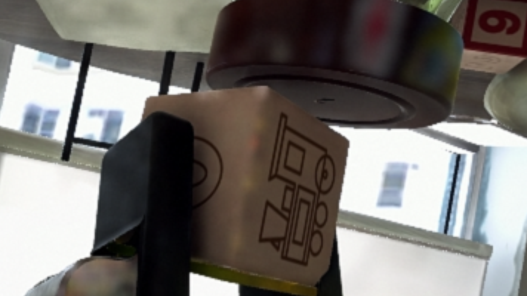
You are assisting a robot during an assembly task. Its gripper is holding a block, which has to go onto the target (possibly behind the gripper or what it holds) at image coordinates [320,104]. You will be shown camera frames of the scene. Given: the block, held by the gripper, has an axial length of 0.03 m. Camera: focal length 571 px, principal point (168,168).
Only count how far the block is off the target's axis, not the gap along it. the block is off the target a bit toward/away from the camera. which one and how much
toward, 3.0 mm
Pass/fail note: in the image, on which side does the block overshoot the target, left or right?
Left
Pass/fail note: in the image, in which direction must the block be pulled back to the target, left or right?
Right
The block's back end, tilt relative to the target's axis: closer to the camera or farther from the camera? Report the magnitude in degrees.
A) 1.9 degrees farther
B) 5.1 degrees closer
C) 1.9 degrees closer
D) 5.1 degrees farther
B
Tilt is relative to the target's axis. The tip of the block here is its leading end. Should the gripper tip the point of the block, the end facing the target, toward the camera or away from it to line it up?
Toward the camera
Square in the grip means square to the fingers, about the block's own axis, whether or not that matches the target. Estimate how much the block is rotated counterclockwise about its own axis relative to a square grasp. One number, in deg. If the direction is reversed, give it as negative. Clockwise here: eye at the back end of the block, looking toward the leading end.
-12.3
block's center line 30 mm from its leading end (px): (214,275)
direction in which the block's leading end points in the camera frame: [0.22, -0.96, 0.16]
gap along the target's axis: 5.3 mm
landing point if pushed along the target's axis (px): (253,89)
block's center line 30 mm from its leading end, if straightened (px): (215,275)
